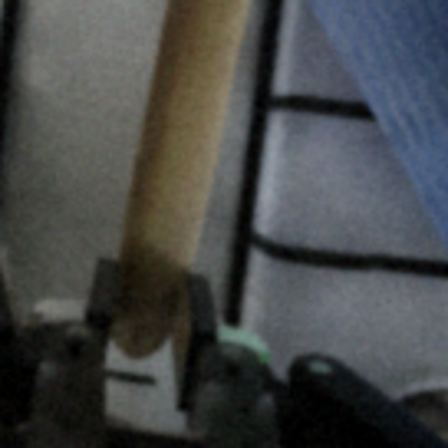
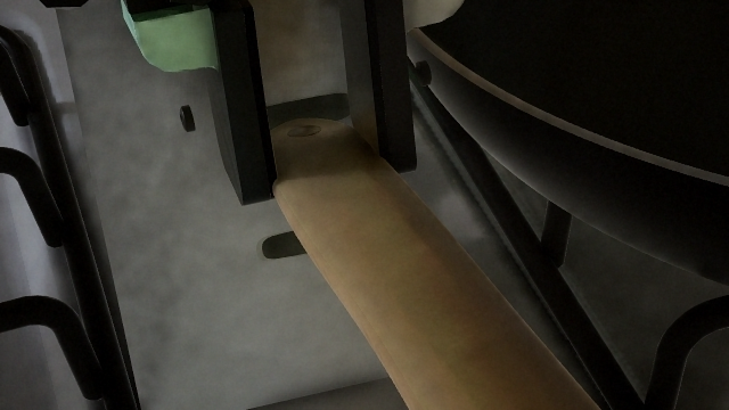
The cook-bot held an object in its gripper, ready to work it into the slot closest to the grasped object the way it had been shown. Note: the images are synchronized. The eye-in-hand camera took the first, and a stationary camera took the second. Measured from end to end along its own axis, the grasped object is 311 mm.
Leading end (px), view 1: [135, 352]
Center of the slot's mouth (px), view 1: [122, 376]
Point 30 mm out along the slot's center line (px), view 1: [140, 279]
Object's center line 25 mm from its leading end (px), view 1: [148, 284]
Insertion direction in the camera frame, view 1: [-0.19, 0.98, 0.06]
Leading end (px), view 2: [297, 133]
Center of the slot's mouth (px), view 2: [300, 114]
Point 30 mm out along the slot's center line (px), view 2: [337, 208]
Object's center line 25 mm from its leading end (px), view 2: [325, 168]
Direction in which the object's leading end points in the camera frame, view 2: [-0.24, -0.29, 0.93]
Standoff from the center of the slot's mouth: 9 mm
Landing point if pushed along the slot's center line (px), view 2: [287, 107]
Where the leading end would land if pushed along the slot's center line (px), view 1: [129, 380]
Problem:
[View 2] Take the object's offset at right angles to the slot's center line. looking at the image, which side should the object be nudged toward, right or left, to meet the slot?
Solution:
right
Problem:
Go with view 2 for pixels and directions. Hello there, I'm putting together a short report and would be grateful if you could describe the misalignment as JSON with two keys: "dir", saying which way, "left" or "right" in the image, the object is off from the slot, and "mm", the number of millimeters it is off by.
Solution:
{"dir": "left", "mm": 2}
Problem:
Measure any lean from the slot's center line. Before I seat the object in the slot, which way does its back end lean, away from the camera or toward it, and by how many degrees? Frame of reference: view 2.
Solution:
Toward the camera, by 20 degrees.
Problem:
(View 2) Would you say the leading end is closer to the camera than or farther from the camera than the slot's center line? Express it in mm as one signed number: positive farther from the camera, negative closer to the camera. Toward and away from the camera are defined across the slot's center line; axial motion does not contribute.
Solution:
-3
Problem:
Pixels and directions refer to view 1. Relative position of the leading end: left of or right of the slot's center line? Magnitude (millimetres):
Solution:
2 mm right
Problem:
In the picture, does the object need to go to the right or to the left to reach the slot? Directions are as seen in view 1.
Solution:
It needs to go to the left.
